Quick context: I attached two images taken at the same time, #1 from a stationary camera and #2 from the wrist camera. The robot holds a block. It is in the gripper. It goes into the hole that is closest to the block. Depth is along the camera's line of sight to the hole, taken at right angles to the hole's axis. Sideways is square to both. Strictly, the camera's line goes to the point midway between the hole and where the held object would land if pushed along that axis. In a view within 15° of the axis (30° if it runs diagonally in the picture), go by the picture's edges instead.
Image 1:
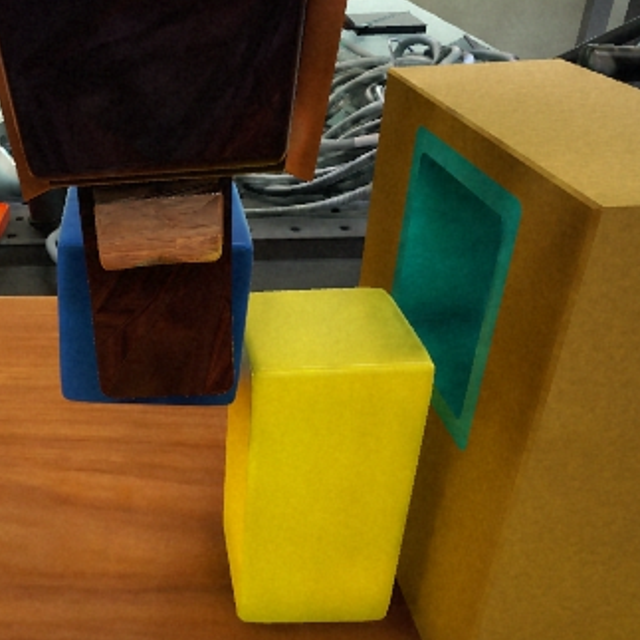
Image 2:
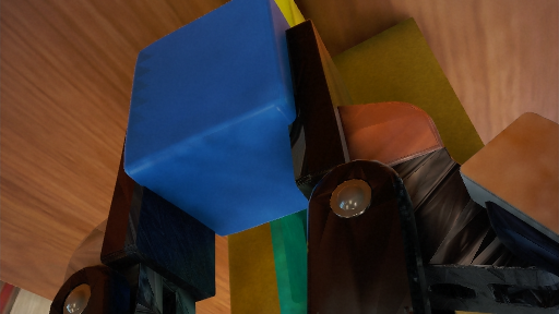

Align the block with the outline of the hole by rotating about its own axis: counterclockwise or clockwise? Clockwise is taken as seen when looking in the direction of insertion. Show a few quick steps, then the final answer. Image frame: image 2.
Across its leading end, its midline runs from (218, 181) to (337, 134)
Matched to the hole, that would run from (218, 183) to (336, 132)
So it's rolled about 2° clockwise
Final answer: Counterclockwise

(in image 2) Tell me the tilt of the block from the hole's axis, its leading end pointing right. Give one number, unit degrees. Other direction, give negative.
0

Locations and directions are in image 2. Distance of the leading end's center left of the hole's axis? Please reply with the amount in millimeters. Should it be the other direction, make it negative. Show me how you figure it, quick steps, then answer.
Leading end at (275, 158), hole at (339, 223)
Gap along the axis ≈ 35.1 mm
Pushed straight in, it lands at (337, 224)
Its miss has a component of 1.3 px left
Scale that way ≈ 3.61 px/mm
Offset = 1.3 / 3.61 = 0.4 mm
Final answer: +0.4

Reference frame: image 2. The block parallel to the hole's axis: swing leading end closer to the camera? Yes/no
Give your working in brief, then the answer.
If it were straight, the block would be seen about 46° from end-on
It's seen about 42° from end-on
Its back end leans 46 - 42 = 4° closer to the camera, so its leading end points farther from the camera
Final answer: Yes
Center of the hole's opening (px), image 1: (439, 280)
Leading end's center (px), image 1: (236, 288)
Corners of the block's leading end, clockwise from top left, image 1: (236, 174), (257, 245), (236, 410), (221, 320)
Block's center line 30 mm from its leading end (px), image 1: (66, 284)
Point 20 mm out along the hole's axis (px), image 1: (323, 284)
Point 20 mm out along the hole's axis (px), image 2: (306, 189)
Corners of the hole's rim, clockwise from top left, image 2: (277, 194), (380, 150), (420, 262), (292, 304)
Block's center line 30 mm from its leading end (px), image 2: (194, 73)
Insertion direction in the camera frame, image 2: [0.49, 0.52, 0.70]
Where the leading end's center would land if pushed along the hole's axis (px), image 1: (440, 281)
